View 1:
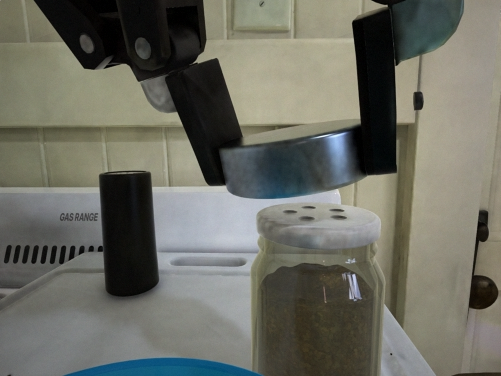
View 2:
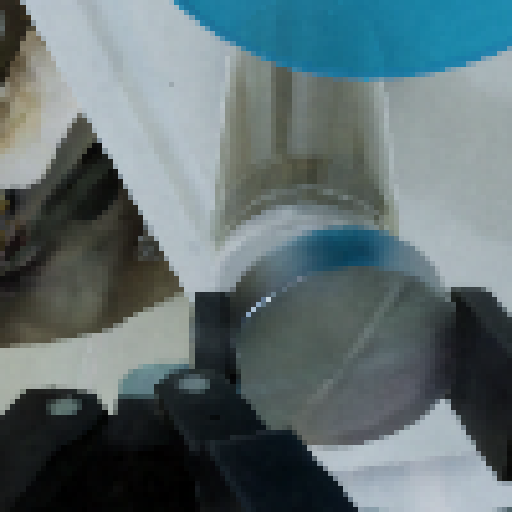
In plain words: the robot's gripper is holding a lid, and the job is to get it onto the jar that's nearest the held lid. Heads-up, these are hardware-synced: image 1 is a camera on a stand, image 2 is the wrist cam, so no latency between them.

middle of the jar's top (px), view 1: (315, 212)
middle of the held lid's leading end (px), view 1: (296, 176)
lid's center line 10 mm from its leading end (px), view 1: (292, 144)
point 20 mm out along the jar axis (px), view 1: (316, 150)
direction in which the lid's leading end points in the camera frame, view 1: [0.18, 0.95, 0.24]
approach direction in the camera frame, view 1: [0.01, 0.99, 0.14]
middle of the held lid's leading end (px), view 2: (333, 321)
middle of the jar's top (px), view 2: (304, 290)
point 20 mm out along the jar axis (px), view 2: (305, 362)
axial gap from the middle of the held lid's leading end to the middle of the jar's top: 12 mm
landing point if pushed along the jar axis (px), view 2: (331, 280)
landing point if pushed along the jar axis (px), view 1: (296, 213)

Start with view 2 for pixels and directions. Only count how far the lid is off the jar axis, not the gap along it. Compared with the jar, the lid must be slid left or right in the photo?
Left

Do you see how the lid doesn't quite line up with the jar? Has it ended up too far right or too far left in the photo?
It's ended up too far right.

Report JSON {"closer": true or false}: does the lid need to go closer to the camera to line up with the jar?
{"closer": false}

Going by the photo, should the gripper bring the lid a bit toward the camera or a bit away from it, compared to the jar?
A bit away from the camera, 3 mm.

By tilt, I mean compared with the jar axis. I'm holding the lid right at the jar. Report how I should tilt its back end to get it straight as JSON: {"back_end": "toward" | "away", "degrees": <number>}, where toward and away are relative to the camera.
{"back_end": "away", "degrees": 9}

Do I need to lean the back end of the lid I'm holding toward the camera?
No.

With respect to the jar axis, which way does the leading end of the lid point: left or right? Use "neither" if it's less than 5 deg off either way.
left

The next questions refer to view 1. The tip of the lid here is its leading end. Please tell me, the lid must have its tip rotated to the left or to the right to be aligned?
To the left.

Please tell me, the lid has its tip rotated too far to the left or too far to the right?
Too far to the right.
